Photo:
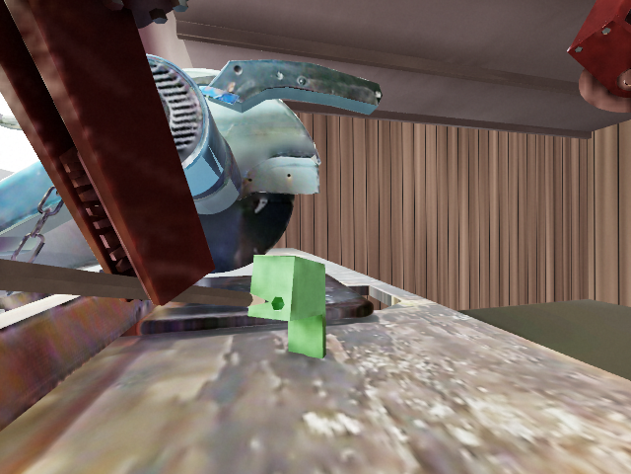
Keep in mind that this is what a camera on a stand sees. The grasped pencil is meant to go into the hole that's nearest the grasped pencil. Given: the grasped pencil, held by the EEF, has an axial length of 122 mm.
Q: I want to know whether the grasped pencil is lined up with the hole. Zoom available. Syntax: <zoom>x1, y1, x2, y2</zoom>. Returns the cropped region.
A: <zoom>220, 240, 320, 340</zoom>
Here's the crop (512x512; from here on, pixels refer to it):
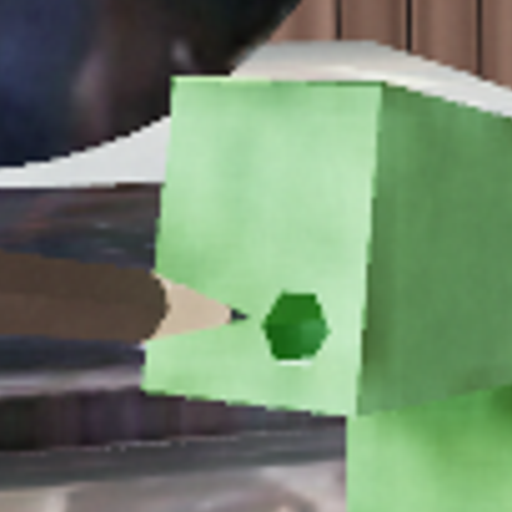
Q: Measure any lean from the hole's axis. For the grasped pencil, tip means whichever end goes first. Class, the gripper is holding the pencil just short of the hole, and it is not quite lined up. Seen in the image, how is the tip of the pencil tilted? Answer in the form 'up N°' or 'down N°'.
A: down 5°
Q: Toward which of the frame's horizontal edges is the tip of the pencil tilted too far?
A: Toward the bottom edge
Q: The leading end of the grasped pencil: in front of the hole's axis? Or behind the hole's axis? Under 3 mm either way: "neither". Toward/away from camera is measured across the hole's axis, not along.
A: neither
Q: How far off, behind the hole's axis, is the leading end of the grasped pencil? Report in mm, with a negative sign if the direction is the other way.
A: +2.2
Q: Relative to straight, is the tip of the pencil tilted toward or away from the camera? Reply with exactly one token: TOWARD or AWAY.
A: TOWARD
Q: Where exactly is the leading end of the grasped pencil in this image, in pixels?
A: [246, 317]
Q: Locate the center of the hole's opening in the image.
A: [295, 328]
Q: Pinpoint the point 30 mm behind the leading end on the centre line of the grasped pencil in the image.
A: [33, 295]
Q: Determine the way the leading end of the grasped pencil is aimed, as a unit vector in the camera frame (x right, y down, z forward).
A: [0.43, 0.27, 0.86]
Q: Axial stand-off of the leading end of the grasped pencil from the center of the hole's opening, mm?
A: 6.0 mm
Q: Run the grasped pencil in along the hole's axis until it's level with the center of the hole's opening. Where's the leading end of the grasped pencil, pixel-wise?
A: [276, 315]
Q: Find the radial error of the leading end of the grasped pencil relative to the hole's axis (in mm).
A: 2.7 mm
